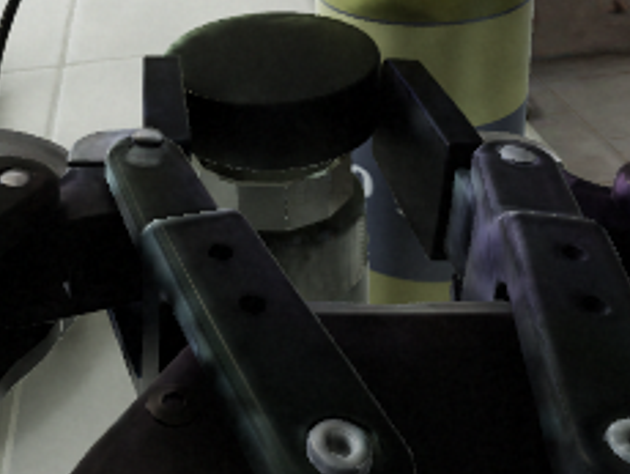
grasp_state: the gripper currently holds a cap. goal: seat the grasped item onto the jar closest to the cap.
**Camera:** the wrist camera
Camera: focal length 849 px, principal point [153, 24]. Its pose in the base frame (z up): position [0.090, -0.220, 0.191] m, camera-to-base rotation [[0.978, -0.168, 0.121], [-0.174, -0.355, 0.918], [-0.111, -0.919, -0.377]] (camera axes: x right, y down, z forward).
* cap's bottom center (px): [271, 114]
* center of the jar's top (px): [268, 139]
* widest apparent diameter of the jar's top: 167 px
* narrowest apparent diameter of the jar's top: 86 px
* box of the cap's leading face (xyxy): [167, 67, 381, 172]
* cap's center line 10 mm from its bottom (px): [268, 71]
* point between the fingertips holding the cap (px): [273, 100]
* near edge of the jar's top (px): [271, 187]
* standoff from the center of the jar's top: 1.3 cm
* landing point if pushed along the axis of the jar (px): [275, 168]
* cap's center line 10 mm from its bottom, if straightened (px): [269, 71]
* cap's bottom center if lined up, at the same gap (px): [264, 88]

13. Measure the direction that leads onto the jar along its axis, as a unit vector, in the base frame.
[0.00, 0.00, -1.00]

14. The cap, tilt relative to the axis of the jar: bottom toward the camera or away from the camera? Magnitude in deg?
away, 1°

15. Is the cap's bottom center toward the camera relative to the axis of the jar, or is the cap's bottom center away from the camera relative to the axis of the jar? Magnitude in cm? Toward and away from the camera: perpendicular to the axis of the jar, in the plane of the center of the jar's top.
toward, 1.2 cm

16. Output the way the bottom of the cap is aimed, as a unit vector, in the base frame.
[0.01, 0.02, -1.00]

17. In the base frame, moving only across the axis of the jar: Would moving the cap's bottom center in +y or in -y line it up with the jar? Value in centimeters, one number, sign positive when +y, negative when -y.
1.2
